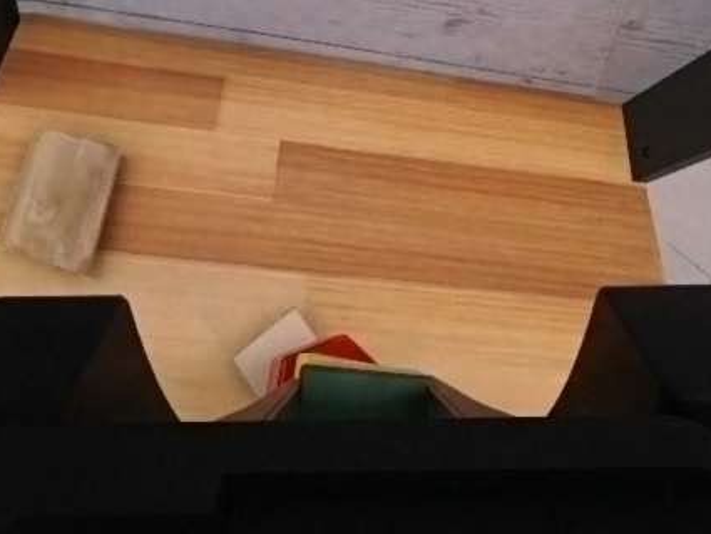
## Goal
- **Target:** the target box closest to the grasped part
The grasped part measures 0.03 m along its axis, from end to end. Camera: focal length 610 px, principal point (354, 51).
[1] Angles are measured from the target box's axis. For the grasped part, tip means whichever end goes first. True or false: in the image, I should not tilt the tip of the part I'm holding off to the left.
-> False
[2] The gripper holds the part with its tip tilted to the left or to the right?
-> The tip is tilted to the right.
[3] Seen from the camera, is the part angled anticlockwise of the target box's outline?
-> Yes
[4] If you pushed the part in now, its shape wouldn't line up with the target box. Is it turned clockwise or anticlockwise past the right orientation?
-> It's turned anticlockwise past it.
